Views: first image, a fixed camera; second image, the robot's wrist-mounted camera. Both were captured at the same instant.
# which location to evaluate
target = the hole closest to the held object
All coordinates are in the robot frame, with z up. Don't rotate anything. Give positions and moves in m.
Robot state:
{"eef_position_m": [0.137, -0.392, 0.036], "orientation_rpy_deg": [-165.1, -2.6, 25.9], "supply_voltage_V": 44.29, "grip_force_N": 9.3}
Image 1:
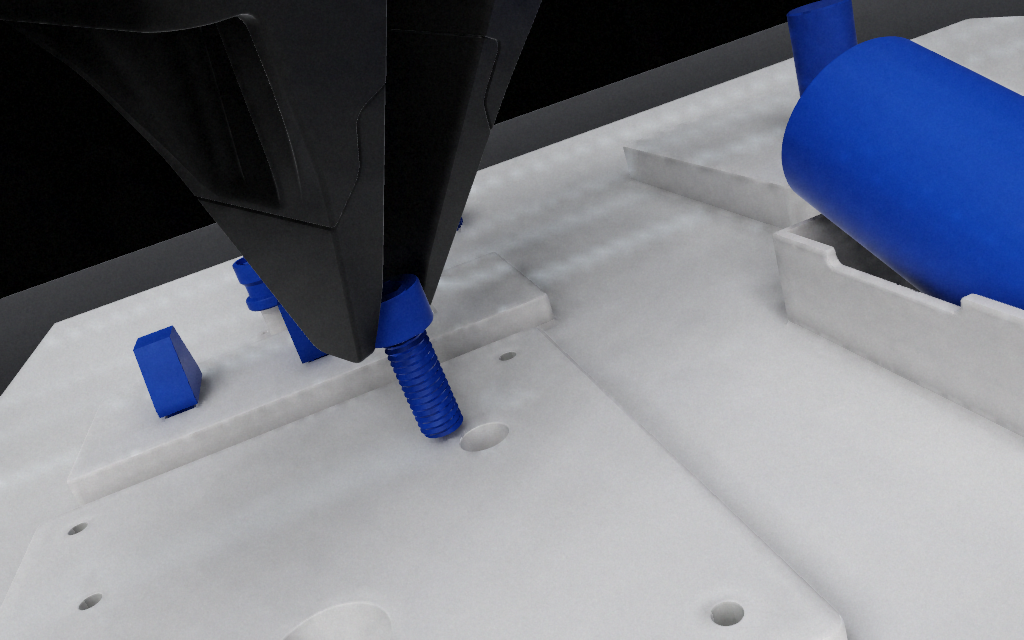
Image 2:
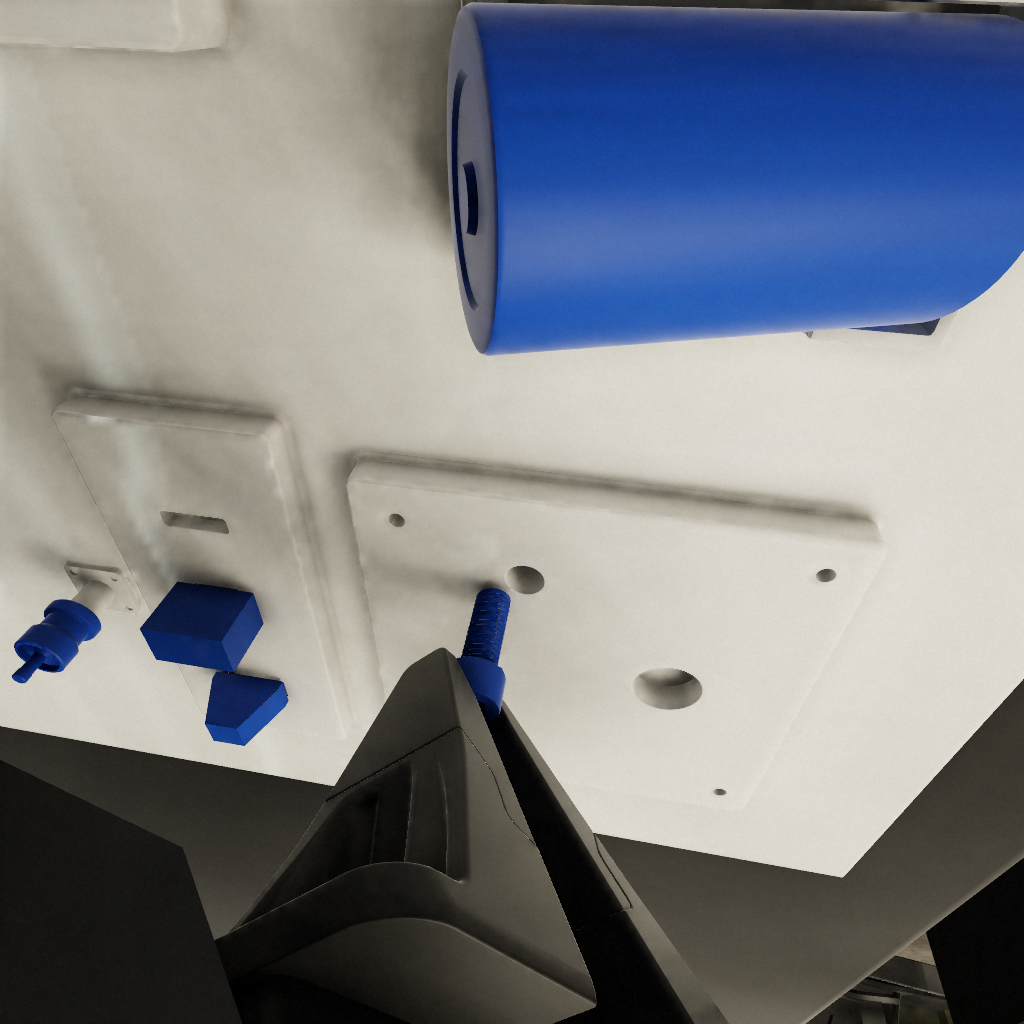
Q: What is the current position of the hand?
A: [0.137, -0.392, 0.036]
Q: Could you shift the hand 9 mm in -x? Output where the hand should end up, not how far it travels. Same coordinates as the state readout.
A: [0.128, -0.392, 0.036]
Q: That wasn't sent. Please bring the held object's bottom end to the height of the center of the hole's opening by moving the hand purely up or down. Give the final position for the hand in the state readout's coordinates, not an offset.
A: [0.137, -0.392, 0.034]
